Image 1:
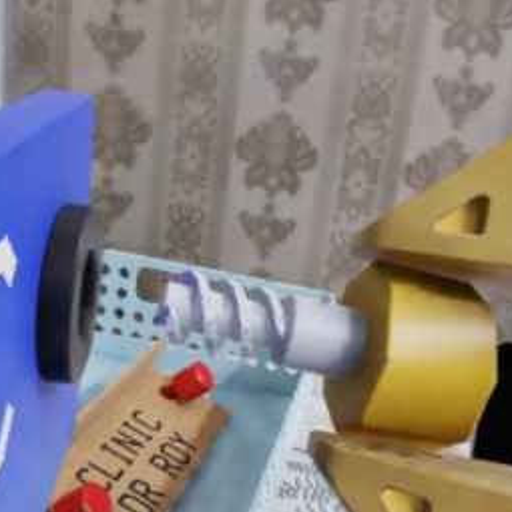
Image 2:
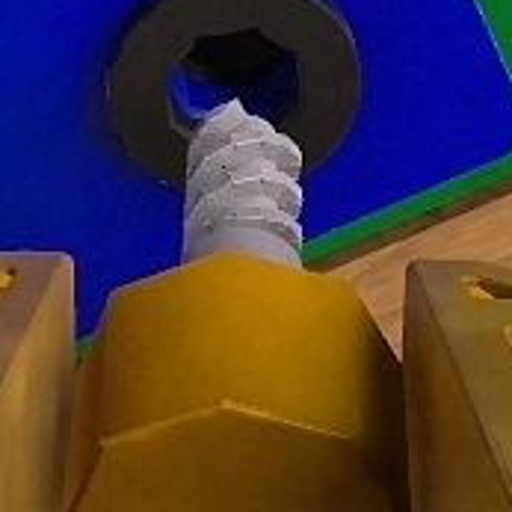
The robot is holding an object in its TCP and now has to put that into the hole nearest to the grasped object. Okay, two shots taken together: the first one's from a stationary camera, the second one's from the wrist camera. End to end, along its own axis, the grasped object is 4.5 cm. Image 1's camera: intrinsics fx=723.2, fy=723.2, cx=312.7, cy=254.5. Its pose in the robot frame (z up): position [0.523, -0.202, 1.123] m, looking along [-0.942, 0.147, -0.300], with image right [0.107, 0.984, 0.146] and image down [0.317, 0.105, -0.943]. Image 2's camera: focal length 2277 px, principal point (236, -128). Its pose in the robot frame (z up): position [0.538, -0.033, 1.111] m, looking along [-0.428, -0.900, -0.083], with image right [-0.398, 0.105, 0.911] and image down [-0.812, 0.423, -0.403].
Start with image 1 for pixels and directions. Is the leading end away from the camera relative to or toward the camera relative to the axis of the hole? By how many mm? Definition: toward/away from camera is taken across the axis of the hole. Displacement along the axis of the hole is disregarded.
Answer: 0.9 mm toward
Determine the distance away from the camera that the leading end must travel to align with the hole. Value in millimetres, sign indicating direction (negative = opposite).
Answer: 0.9
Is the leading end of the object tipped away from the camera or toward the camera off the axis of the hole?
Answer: Toward
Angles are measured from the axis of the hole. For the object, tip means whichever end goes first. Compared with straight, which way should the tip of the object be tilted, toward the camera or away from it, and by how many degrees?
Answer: Away from the camera, 8°
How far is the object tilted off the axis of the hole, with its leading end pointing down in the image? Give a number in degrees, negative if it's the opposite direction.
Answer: -7
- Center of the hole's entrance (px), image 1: (88, 293)
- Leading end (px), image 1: (161, 302)
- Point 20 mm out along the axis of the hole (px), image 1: (237, 308)
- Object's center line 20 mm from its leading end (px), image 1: (300, 333)
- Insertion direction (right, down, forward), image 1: [-0.98, -0.11, -0.15]
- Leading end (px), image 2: (244, 138)
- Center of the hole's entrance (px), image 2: (235, 91)
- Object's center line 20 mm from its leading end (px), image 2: (240, 294)
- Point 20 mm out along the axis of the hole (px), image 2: (260, 210)
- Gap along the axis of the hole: 9.7 mm
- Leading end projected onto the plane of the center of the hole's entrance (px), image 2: (233, 84)
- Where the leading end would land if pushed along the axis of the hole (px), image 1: (87, 295)
